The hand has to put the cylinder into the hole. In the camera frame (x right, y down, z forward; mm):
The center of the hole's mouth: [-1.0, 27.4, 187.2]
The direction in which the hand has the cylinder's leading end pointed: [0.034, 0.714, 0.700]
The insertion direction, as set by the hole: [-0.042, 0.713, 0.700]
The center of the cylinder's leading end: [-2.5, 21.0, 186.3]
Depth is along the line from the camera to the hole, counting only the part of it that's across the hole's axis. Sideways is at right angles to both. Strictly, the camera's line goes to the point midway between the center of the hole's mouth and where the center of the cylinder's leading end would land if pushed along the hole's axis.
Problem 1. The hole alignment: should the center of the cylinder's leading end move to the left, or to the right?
Right
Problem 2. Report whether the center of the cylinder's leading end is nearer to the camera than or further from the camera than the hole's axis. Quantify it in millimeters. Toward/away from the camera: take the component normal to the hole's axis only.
3.8 mm further
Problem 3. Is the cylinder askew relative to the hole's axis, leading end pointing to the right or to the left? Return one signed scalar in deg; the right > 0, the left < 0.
4
